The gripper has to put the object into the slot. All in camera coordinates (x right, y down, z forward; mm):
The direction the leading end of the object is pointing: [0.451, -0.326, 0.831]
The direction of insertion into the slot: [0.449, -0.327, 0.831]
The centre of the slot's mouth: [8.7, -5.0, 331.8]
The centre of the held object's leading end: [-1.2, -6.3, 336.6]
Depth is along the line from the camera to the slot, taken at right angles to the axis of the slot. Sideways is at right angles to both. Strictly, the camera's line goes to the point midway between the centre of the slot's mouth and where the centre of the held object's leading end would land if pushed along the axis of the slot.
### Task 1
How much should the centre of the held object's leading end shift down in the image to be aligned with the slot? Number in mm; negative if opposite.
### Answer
6.8
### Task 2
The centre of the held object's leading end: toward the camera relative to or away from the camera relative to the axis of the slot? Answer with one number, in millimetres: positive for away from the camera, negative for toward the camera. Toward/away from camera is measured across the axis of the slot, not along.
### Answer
8.7
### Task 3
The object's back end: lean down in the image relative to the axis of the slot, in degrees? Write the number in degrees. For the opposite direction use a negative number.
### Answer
0
